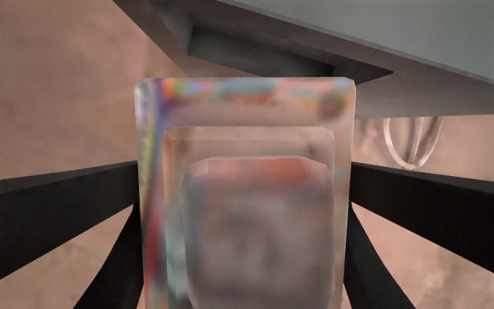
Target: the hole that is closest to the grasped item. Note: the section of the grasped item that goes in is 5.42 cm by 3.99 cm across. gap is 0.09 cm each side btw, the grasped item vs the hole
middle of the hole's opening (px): [264, 61]
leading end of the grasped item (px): [244, 88]
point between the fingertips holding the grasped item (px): [243, 174]
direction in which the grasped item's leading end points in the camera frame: [-0.02, -0.99, -0.12]
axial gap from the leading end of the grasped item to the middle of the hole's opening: 9 mm
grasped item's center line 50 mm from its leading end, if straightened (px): [208, 233]
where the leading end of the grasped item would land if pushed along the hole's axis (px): [251, 61]
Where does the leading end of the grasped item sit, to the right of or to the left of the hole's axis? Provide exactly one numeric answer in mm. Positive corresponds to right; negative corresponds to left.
-4
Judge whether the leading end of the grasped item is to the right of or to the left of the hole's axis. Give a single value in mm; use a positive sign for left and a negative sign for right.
4
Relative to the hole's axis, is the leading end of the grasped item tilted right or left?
left
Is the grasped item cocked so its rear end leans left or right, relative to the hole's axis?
right
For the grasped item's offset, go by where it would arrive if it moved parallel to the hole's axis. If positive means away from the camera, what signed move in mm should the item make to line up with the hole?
-4 mm
